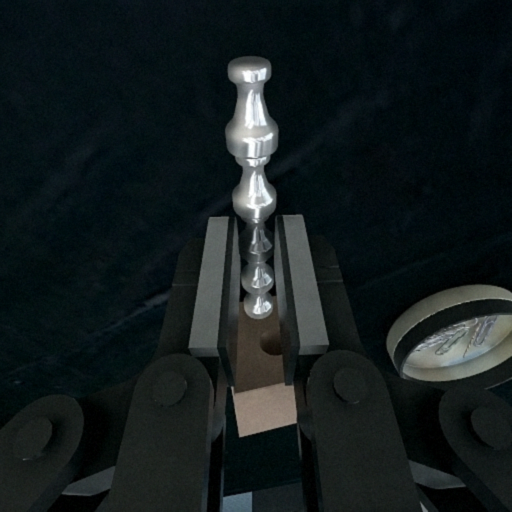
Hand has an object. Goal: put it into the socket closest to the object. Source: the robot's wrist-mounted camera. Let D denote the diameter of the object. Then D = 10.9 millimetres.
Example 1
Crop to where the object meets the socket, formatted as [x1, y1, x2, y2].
[170, 170, 390, 390]
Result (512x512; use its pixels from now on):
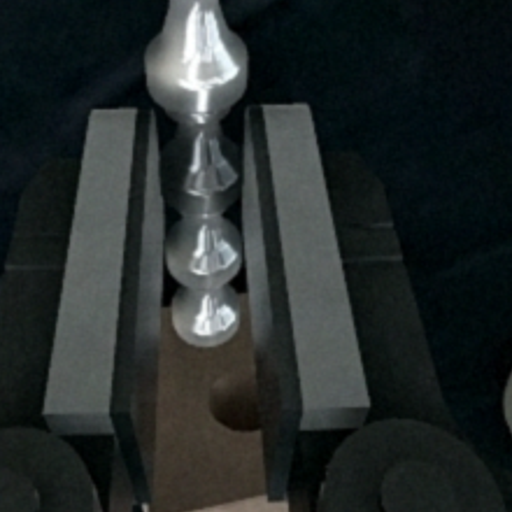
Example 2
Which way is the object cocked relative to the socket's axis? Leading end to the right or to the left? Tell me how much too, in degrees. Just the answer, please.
0°
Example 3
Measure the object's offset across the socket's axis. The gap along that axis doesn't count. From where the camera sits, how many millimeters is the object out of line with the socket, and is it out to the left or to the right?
6.6 mm, to the left
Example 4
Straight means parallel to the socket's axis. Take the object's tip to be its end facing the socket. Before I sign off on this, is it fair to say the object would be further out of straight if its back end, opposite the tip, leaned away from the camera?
No
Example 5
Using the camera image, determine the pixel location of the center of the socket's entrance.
x=244, y=399
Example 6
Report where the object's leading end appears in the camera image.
x=206, y=318
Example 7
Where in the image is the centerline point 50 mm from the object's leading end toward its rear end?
x=196, y=74
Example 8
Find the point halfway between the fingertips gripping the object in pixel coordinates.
x=202, y=206
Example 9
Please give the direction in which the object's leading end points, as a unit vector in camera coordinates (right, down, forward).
[0.03, 0.67, 0.75]
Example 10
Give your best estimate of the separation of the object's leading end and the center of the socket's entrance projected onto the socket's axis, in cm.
2.14 cm
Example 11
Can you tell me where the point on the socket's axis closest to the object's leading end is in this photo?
x=246, y=317
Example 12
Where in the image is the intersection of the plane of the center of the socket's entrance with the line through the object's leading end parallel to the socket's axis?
x=208, y=400
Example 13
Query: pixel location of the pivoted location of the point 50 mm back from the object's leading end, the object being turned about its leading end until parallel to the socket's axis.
x=198, y=27
